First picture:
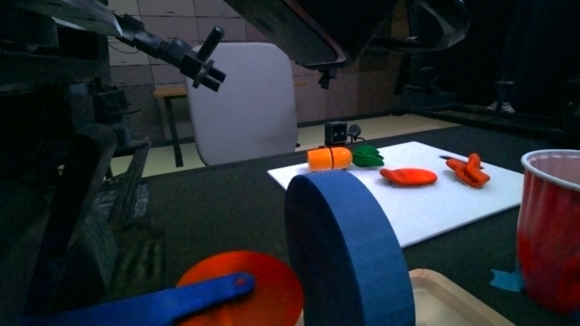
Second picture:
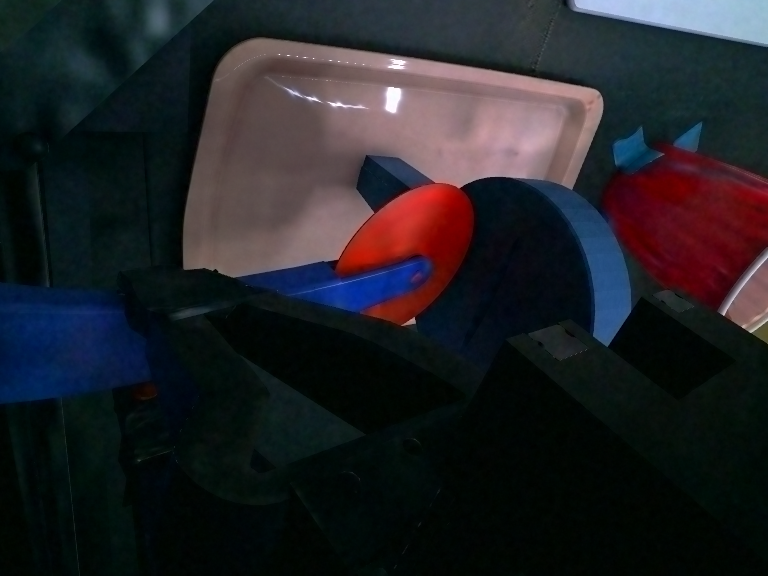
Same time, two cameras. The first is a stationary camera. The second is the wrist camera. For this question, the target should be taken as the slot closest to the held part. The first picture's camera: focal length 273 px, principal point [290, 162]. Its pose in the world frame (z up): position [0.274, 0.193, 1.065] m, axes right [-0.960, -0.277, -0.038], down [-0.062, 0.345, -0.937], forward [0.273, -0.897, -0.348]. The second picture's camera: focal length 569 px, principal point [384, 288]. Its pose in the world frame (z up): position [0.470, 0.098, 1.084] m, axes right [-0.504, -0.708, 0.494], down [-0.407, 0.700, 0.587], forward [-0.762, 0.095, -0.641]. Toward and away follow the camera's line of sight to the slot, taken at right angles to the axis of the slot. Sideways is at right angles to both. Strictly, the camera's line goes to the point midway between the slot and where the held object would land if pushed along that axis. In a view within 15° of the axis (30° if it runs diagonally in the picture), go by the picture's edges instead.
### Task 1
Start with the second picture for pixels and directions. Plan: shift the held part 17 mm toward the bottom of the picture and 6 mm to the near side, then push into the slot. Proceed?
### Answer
No. Swing the held part's back end 5 degrees toward the top of the picture and 6 degrees to the far side, pivoting on its leading end. Then make that move, and guide it straight in.

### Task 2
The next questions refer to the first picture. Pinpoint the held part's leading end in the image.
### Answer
[299, 281]

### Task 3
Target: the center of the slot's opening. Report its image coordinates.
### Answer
[312, 267]

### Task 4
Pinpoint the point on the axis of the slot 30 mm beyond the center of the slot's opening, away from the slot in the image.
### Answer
[247, 285]

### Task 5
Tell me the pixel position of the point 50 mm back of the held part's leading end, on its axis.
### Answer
[195, 300]

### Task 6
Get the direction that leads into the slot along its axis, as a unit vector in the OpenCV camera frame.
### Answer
[0.95, -0.14, 0.28]

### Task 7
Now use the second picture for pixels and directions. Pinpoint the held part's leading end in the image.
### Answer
[464, 255]

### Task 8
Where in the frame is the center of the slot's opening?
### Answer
[486, 300]

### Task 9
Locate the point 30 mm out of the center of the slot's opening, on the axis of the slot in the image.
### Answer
[420, 307]

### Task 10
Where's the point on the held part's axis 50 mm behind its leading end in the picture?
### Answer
[356, 272]

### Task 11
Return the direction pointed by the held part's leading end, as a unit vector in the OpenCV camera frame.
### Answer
[0.75, -0.14, 0.65]

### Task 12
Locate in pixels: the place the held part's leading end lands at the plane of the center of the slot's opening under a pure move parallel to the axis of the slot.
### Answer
[471, 255]

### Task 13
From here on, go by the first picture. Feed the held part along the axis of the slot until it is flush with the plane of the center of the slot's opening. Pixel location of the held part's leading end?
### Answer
[305, 279]

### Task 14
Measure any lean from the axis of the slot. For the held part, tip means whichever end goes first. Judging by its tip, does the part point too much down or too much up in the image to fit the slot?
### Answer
down
